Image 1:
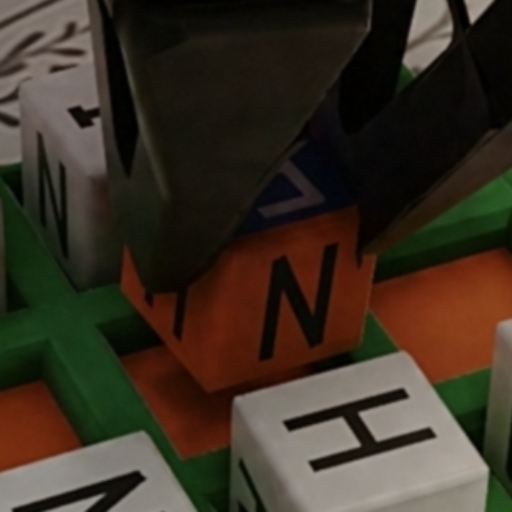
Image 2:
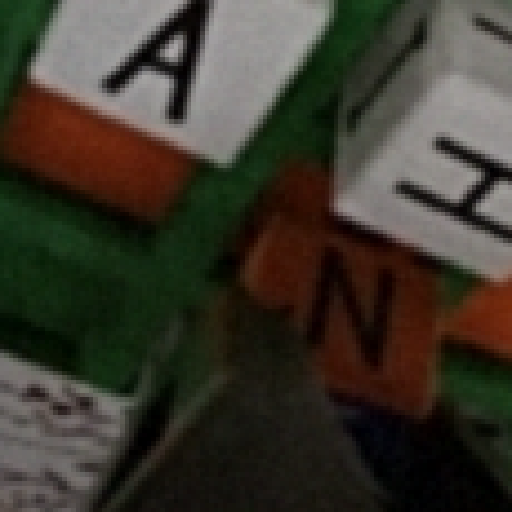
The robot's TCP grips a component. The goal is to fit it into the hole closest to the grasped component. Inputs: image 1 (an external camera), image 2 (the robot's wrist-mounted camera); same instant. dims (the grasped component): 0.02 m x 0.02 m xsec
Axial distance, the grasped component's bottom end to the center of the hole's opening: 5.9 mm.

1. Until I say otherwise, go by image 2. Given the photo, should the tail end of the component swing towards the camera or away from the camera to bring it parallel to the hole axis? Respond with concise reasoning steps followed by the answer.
If it were straight, the component would be seen about 50° from end-on
It's seen about 48° from end-on
Its tail end leans 50 - 48 = 2° towards the camera, so its leading end points away from the camera
=> Away

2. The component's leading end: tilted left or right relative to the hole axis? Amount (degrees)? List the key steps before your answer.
Leading end at (328, 293)
10 mm back along its center line: (314, 360)
If it were straight, that would be at (322, 363)
The difference has a component of 8.2 px left
At about 9.5 px/mm, that's 8.2 / 9.5 = 0.9 mm
Its tail end leans asin(0.9 / 10) = 5° that way, so its leading end points right
=> Right, 5 degrees

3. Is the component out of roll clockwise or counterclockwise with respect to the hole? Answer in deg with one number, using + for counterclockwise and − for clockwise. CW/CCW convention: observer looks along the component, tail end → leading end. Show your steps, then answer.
Across its leading end, its midline runs from (245, 261) to (409, 323)
Matched to the hole, that would run from (249, 256) to (405, 328)
So it's rolled about 6° counterclockwise
=> +6

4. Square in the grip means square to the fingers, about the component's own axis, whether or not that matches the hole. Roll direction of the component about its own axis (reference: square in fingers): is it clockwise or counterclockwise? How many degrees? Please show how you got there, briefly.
Across its leading end, its midline runs from (245, 261) to (409, 323)
Square in the fingers, that would run from (254, 249) to (398, 333)
So it's rolled about 13° counterclockwise
=> Counterclockwise, 13 degrees

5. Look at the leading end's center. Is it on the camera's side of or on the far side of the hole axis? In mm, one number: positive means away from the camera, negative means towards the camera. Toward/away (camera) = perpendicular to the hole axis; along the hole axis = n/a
-0.4
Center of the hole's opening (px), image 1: (235, 360)
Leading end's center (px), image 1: (239, 321)
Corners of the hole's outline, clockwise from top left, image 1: (95, 324), (285, 270), (377, 398), (180, 457)
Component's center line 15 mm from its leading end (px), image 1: (254, 210)
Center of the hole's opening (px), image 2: (331, 258)
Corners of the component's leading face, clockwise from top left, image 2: (277, 203), (448, 270), (373, 370), (217, 312)
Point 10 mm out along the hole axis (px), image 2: (326, 323)
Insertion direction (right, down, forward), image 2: [0.06, -0.57, 0.82]
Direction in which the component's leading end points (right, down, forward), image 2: [0.14, -0.53, 0.84]
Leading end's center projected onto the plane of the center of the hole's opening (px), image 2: (331, 255)
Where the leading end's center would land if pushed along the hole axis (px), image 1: (238, 362)

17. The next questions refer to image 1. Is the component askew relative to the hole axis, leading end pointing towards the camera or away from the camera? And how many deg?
Towards, 2 degrees

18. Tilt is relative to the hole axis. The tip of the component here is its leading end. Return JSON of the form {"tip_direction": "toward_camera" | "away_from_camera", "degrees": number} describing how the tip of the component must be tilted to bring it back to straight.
{"tip_direction": "away_from_camera", "degrees": 2}
